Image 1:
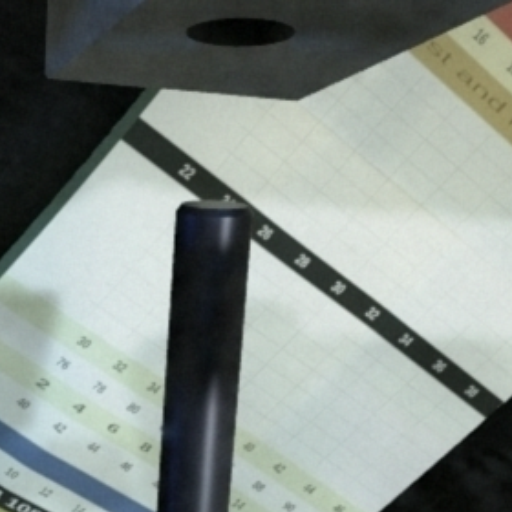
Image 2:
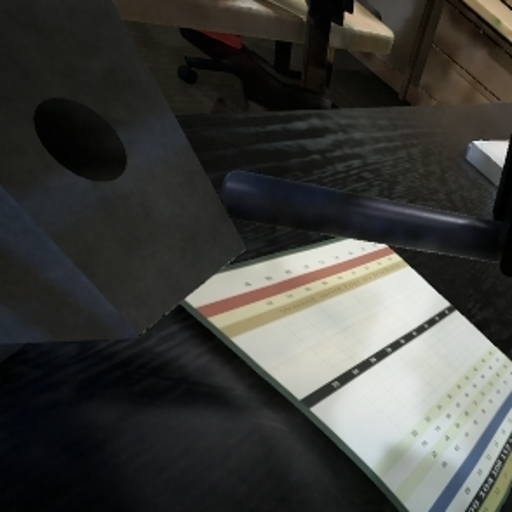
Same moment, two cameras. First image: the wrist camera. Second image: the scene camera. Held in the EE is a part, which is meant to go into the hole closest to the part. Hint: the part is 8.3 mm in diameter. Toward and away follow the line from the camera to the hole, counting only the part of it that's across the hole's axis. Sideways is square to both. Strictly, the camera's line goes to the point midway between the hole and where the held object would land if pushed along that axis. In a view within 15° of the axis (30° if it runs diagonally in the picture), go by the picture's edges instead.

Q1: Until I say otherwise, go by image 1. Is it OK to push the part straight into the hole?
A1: No. Swing the part's tail end 15 degrees toward the camera, pivoting on its leading end. Move the part 1.7 mm right and 8.5 mm toward the camera. Then slide it straight in.
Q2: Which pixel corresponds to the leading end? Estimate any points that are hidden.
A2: [214, 204]
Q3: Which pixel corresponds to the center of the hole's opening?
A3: [240, 32]
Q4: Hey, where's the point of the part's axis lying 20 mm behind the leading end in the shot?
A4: [201, 385]
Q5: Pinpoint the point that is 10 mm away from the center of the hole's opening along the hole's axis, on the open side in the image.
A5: [235, 134]
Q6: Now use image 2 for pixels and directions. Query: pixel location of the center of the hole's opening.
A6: [85, 142]
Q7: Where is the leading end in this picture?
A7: [234, 195]
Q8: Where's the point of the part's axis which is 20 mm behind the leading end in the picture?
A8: [361, 217]
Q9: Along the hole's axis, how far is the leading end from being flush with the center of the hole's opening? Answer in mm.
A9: 15.8 mm
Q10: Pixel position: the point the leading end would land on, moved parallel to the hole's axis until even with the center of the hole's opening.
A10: [135, 196]
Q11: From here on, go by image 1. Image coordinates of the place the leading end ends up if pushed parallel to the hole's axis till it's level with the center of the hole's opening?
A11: [222, 53]
